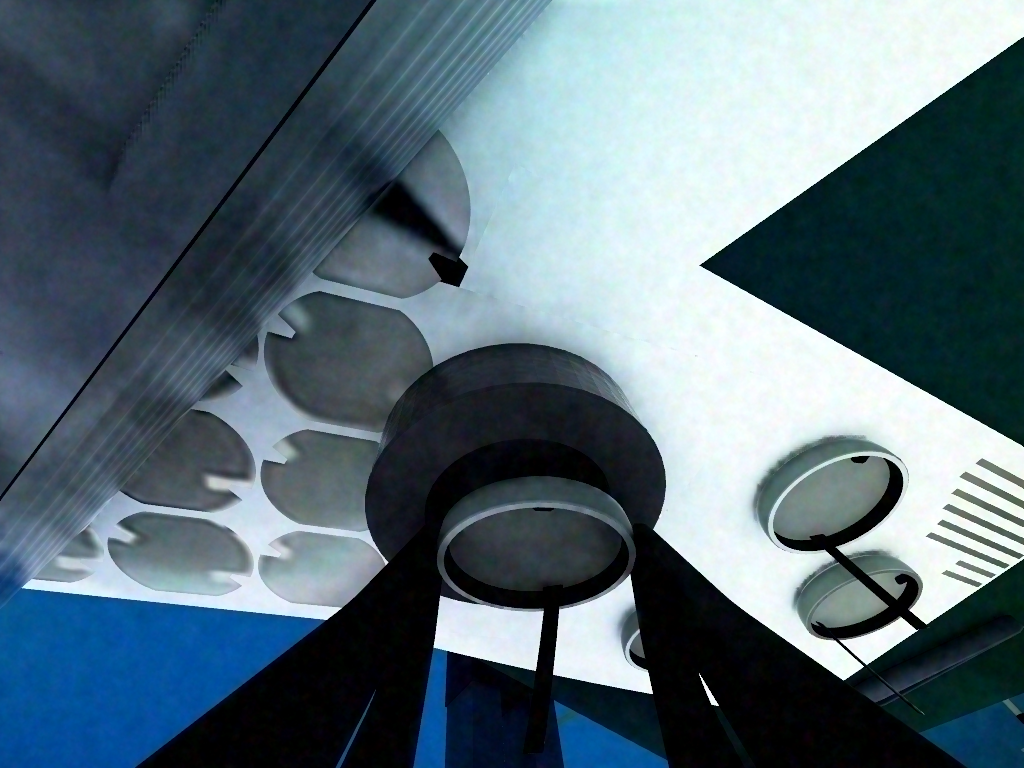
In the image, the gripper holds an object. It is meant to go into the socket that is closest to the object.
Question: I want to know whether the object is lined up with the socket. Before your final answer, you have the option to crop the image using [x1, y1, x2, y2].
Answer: [320, 298, 790, 768]
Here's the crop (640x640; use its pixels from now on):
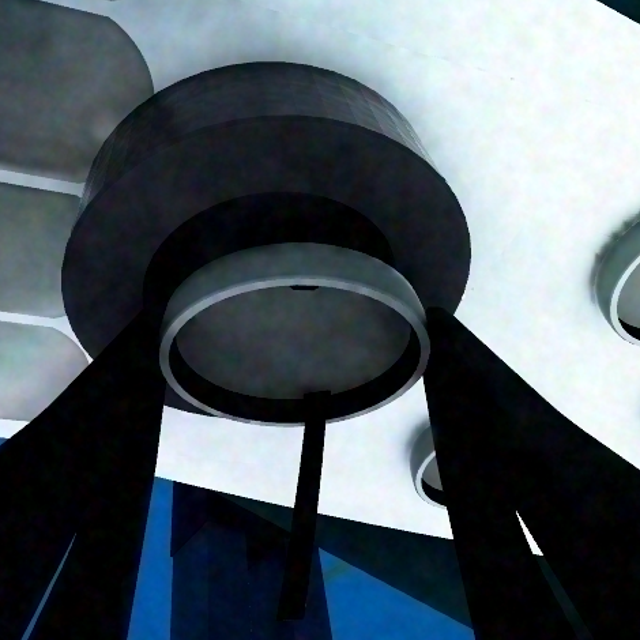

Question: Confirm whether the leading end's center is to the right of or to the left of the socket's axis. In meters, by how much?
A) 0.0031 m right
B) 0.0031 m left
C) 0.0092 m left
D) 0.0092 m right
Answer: A

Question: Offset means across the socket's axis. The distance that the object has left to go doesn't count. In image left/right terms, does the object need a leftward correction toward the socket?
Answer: Yes

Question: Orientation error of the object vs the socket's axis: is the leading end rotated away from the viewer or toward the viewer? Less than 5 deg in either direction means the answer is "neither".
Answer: toward

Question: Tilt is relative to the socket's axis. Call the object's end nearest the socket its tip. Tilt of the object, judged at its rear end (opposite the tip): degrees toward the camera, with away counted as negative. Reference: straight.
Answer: -7°

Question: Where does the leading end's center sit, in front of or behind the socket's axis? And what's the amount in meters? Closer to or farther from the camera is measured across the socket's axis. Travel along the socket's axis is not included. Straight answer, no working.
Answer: 0.0004 m behind

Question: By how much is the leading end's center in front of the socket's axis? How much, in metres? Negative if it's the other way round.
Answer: -0.0004

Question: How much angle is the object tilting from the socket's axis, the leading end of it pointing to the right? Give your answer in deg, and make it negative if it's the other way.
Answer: 5

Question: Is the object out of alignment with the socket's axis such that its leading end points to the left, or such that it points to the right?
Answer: right
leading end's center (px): [291, 318]
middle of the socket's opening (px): [271, 294]
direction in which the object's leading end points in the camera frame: [-0.01, -0.60, 0.80]
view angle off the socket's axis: 47 deg
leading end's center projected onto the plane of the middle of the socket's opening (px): [287, 293]
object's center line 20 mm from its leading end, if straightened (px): [308, 417]
